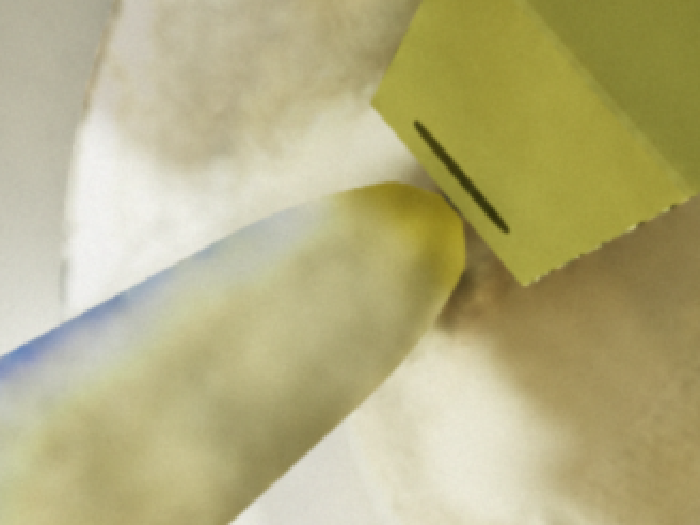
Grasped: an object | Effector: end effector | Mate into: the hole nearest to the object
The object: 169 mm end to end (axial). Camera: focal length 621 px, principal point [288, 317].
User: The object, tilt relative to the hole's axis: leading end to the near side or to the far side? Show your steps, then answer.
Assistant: If it were straight, the object would be seen about 57° from end-on
It's seen about 37° from end-on
Its rear end leans 57 - 37 = 20° to the near side, so its leading end points to the far side
Final answer: Far side
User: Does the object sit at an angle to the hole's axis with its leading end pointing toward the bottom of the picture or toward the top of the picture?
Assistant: Down
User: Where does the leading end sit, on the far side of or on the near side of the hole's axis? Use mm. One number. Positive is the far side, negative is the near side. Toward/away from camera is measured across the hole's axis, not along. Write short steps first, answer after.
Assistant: Leading end at [450, 209], hole at [460, 176]
Gap along the axis ≈ 10.8 mm
Pushed straight in, it lands at [518, 158]
Its miss has a component of 57.0 px to the near side
Scale that way ≈ 5.43 px/mm
Offset = 57.0 / 5.43 = 10.5 mm
Final answer: -10.5
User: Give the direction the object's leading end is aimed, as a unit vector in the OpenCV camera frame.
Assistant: [0.67, -0.45, 0.59]
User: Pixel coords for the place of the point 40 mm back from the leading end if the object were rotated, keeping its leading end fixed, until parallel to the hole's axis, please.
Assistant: [139, 446]
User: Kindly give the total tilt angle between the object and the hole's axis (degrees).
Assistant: 21°
